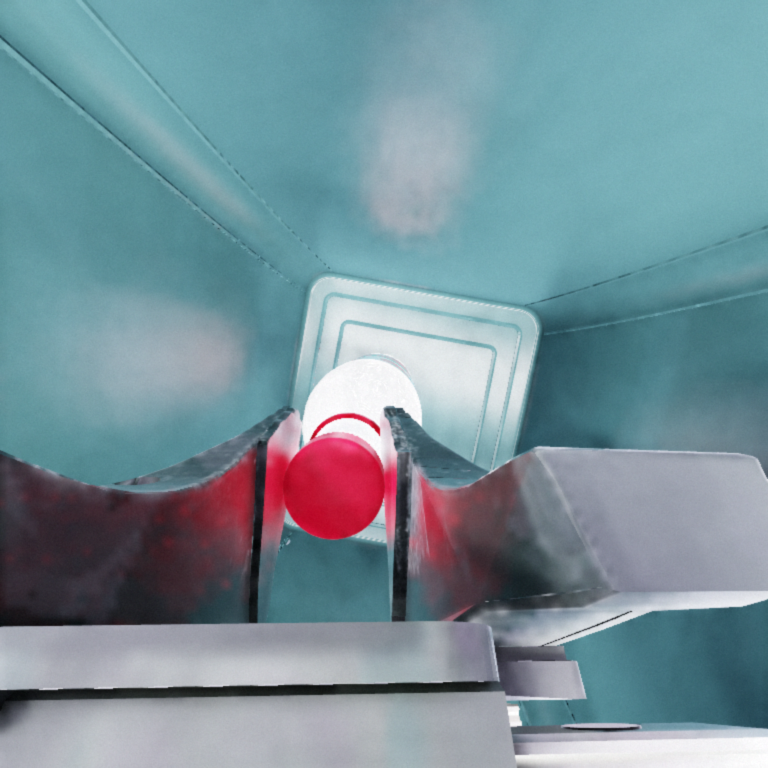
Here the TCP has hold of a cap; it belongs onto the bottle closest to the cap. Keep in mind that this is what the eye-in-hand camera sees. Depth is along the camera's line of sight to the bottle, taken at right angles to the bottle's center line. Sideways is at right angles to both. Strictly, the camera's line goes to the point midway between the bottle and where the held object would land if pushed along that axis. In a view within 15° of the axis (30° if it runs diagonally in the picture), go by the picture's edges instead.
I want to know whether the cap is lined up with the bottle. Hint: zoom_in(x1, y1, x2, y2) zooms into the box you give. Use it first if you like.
zoom_in(300, 440, 440, 580)
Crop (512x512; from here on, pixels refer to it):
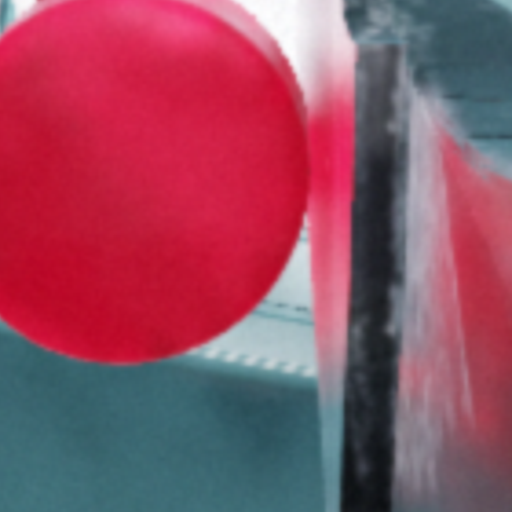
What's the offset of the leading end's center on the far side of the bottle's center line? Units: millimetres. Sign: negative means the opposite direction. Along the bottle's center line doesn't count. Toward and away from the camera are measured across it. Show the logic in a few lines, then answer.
Leading end at (137, 142), bottle at (158, 89)
Gap along the axis ≈ 7.7 mm
Pushed straight on, it lands at (149, 114)
Its miss has a component of 26.7 px to the far side
Scale that way ≈ 10.02 px/mm
Offset = 26.7 / 10.02 = 2.7 mm
=> 2.7
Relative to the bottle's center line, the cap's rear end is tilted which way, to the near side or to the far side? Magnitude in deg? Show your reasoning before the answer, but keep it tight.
Leading end at (137, 142)
10 mm back along its center line: (126, 171)
If it were straight, that would be at (118, 182)
The difference has a component of 13.4 px to the near side
At about 11.38 px/mm, that's 13.4 / 11.38 = 1.2 mm
Its rear end leans asin(1.2 / 10) = 7° that way, so its leading end points to the far side
=> 7 degrees to the near side
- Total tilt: 7 degrees
